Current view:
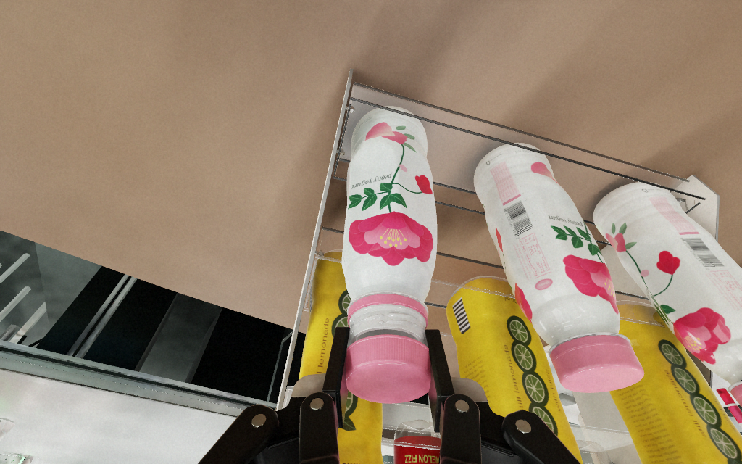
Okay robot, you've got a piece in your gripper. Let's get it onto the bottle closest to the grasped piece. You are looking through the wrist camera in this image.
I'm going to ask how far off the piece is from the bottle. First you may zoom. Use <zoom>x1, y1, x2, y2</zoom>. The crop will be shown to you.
<zoom>320, 300, 450, 430</zoom>
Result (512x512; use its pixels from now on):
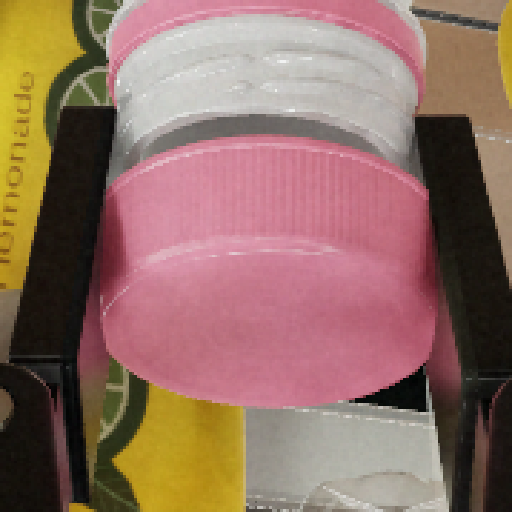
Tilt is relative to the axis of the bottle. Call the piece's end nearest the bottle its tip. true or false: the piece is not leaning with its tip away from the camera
false
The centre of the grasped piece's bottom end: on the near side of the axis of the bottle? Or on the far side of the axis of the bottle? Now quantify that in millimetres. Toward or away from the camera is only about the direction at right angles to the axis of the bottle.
0 mm
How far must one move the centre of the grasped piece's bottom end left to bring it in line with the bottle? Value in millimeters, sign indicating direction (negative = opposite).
0
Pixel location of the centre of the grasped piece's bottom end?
(267,233)
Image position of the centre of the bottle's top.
(264,176)
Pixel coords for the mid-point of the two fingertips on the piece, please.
(266,160)
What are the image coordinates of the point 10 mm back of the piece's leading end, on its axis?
(268,318)
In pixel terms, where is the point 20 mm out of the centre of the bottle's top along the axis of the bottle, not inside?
(262,351)
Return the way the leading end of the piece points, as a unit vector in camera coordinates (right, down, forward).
[0.03, -0.63, 0.77]
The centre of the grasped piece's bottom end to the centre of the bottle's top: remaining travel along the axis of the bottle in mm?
7 mm
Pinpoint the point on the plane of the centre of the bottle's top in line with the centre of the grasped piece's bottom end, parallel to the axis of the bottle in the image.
(267,176)
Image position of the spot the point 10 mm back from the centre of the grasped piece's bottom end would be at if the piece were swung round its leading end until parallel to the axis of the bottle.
(266,322)
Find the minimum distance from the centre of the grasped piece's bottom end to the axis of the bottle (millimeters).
0 mm
